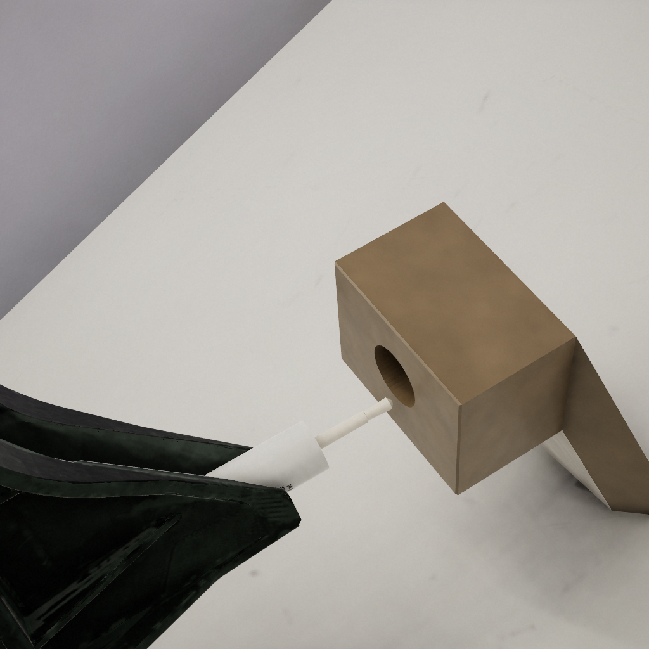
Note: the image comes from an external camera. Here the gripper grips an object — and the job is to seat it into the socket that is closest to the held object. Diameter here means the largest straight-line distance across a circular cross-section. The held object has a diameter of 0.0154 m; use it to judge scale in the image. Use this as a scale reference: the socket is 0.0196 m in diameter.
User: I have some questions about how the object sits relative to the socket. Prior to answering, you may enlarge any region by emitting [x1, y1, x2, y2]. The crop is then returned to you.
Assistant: [210, 280, 450, 520]
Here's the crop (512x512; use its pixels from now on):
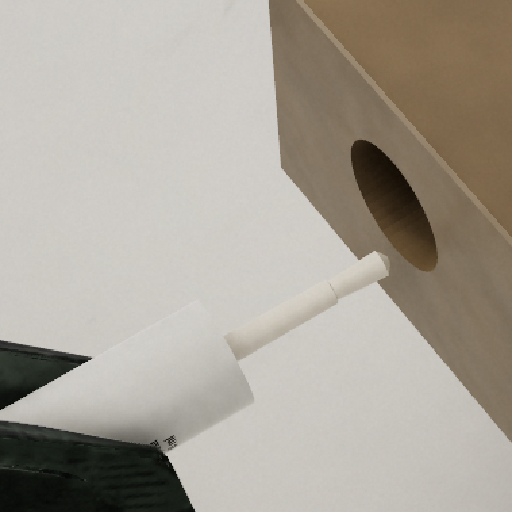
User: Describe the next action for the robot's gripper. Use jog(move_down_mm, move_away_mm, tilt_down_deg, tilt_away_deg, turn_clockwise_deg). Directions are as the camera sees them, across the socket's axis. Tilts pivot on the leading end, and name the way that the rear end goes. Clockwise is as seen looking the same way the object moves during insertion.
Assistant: jog(-5.7, -6.7, 1, -9, 0)
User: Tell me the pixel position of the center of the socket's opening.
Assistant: x=393, y=205
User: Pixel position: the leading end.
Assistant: x=388, y=259
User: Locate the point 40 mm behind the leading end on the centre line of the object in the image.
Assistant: x=124, y=409
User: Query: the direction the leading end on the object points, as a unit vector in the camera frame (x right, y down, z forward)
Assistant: [0.87, -0.48, 0.15]
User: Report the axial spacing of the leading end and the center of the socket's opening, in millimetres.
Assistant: 2.2 mm
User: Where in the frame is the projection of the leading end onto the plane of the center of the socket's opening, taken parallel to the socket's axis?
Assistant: x=401, y=251
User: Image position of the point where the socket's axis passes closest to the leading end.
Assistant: x=379, y=213
